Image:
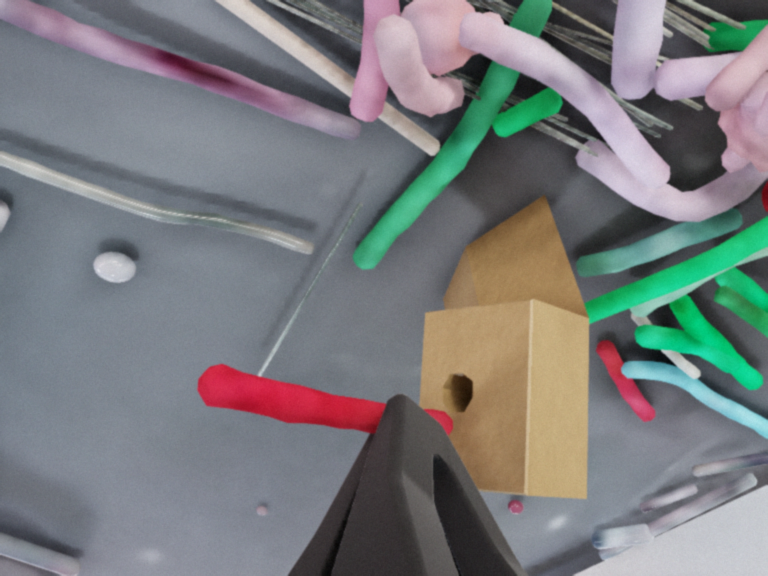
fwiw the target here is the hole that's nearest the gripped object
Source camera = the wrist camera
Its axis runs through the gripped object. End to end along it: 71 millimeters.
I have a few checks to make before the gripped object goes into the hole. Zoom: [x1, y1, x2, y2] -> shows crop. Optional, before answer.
[370, 350, 530, 510]
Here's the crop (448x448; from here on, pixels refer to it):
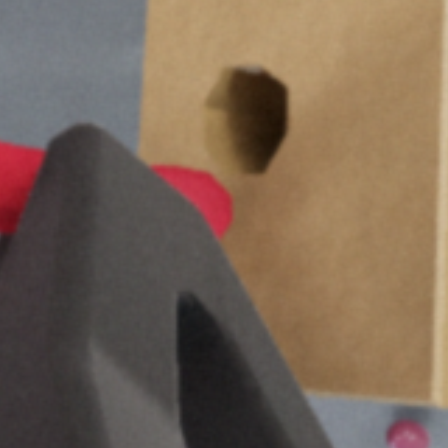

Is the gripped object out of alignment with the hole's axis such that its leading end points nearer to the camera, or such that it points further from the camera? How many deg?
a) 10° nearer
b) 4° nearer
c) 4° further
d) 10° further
d

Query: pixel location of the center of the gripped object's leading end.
(212, 210)

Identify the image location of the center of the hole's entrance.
(244, 118)

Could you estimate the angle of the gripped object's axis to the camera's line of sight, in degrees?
31

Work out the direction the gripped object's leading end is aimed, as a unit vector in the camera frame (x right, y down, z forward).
[0.57, 0.23, 0.79]

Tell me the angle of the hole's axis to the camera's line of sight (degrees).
41

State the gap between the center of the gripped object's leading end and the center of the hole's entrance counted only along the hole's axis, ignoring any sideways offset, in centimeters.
0.2

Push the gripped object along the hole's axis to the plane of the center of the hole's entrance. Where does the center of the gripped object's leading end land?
(228, 213)
